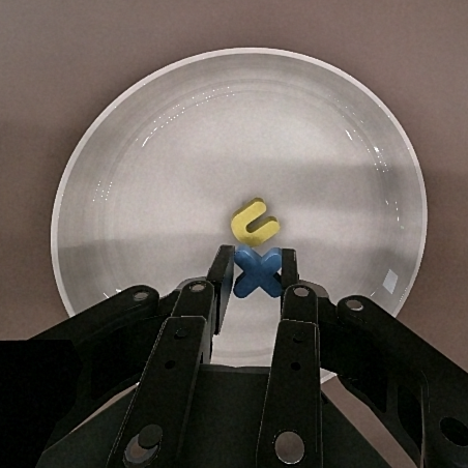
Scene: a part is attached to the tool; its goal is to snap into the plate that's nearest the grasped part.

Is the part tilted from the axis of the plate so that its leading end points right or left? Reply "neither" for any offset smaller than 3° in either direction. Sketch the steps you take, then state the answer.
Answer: Leading end at (259, 267)
10 mm back along its center line: (258, 277)
If it were straight, that would be at (261, 278)
The difference has a component of 3.5 px left
At about 2.1 px/mm, that's 3.5 / 2.1 = 1.7 mm
Its back end leans asin(1.7 / 10) = 10° that way, so its leading end points right
Answer: right
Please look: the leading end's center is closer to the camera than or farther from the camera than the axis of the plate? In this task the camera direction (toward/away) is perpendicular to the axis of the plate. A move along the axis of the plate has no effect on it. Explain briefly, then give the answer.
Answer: Leading end at (259, 267), plate at (258, 237)
Gap along the axis ≈ 7.5 mm
Pushed straight in, it lands at (258, 259)
Its miss has a component of 21.3 px farther from the camera
Scale that way ≈ 1.76 px/mm
Offset = 21.3 / 1.76 = 12.1 mm
Answer: farther
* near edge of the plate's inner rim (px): (222, 55)
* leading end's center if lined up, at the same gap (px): (259, 244)
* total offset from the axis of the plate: 12.3 mm
